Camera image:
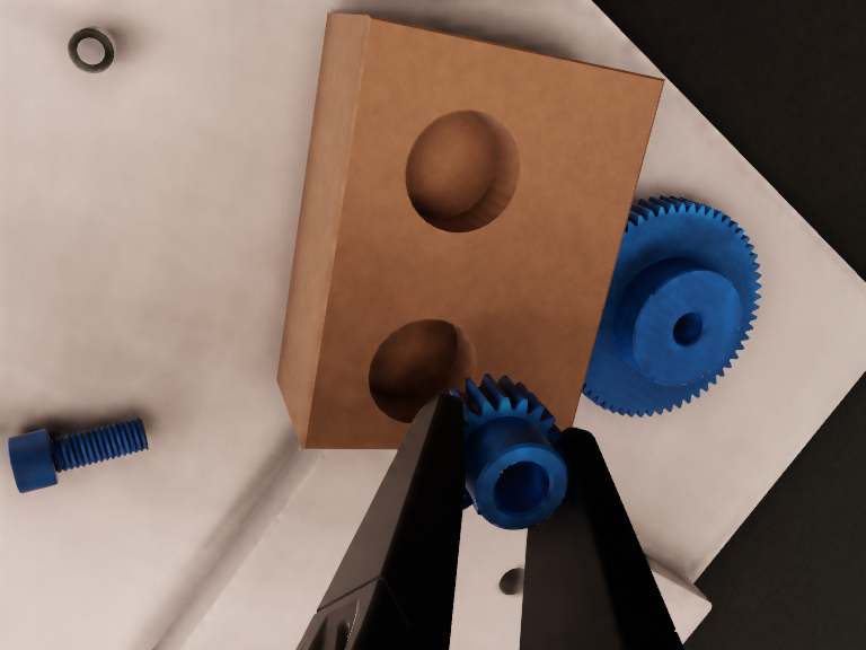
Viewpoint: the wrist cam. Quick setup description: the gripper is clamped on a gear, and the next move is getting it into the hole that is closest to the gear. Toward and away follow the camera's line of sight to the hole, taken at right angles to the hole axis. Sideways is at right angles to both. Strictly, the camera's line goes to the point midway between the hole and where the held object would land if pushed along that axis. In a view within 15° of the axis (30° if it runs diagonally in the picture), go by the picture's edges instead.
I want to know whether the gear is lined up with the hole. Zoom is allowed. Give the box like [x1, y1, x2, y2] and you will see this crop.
[270, 250, 560, 540]
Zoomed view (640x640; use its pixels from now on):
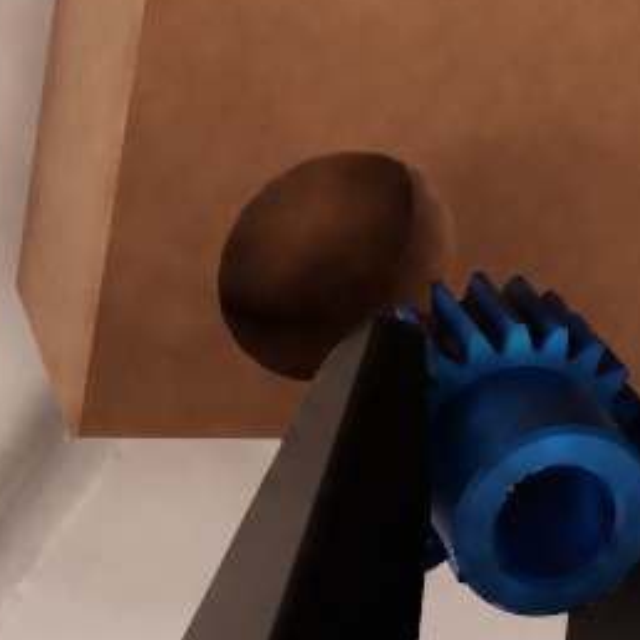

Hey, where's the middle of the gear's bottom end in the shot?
(471, 398)

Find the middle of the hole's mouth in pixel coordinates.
(339, 269)

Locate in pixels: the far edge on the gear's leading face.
(541, 488)

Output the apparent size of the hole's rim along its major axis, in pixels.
250 px

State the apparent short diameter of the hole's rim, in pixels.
214 px

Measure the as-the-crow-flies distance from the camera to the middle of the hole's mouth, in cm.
17.3 cm

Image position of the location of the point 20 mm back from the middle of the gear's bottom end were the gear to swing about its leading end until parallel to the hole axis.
(577, 530)

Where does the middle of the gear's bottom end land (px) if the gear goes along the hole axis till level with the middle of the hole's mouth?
(347, 244)

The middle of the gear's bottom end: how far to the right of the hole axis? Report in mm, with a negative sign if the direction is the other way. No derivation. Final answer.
2.1

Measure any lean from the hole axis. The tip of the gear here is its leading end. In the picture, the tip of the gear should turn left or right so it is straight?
left

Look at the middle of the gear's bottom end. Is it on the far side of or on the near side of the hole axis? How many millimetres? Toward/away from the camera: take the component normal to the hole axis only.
near side, 1.6 mm

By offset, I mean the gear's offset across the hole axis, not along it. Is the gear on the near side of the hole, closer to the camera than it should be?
Yes

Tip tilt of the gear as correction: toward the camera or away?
As correction, the tip should be tilted 5° toward the camera.

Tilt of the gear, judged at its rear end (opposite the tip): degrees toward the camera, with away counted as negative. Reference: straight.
5°

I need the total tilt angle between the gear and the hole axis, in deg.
6 degrees
